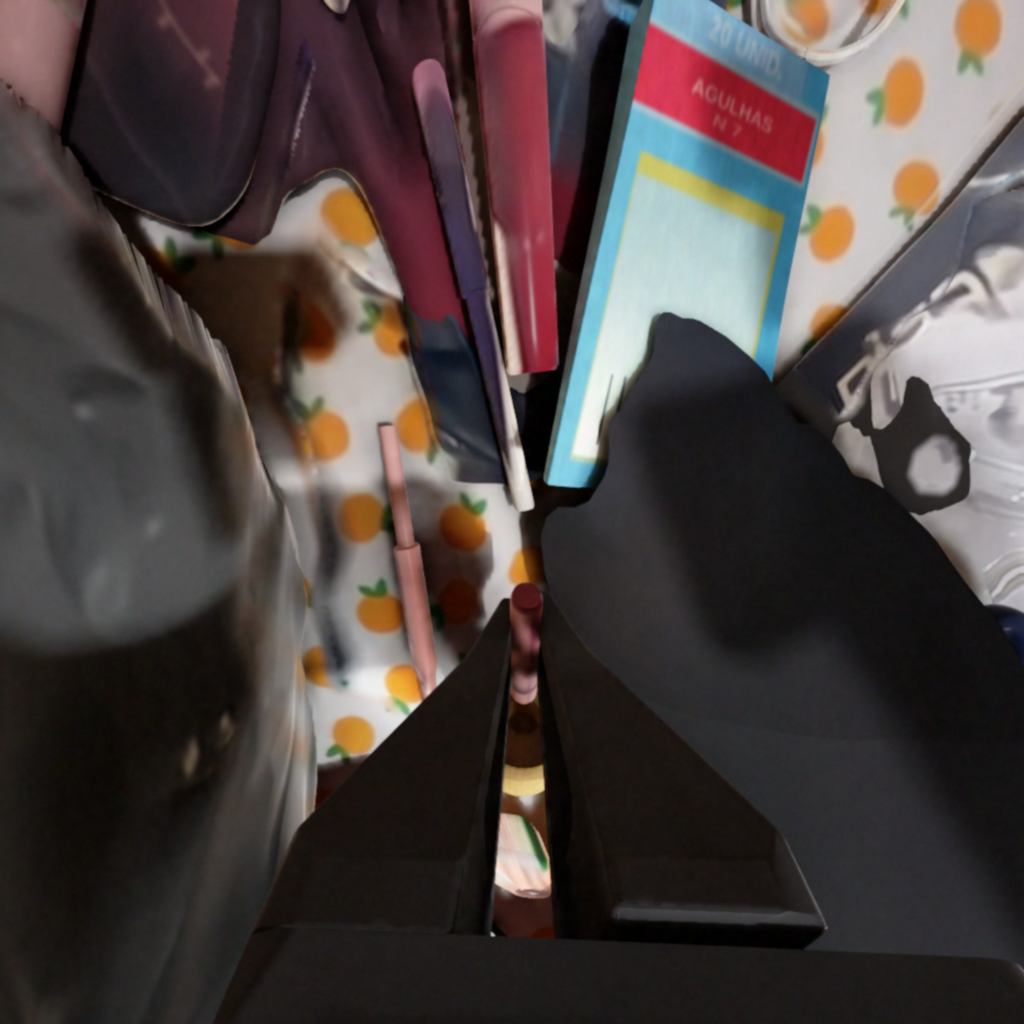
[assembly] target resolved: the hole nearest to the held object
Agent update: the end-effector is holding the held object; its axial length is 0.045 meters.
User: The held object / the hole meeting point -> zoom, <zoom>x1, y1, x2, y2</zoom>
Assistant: <zoom>440, 600, 590, 750</zoom>
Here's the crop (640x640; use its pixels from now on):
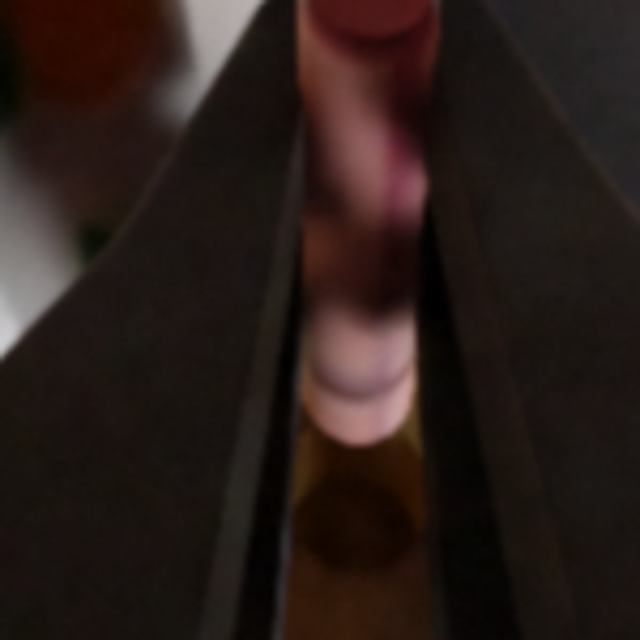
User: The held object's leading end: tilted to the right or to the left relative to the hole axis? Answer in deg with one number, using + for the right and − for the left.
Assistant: 0
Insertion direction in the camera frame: [-0.02, 0.81, 0.59]
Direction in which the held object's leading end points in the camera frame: [0.00, 0.79, 0.61]
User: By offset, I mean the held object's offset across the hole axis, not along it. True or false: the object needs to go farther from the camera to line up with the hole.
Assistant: False
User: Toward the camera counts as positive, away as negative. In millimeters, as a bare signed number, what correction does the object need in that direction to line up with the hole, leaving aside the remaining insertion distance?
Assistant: 5
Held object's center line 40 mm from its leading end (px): (371, 37)
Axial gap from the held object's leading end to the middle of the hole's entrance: 6 mm
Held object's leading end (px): (356, 381)
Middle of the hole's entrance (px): (355, 489)
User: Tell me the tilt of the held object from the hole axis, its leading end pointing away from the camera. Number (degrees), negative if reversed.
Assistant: +1
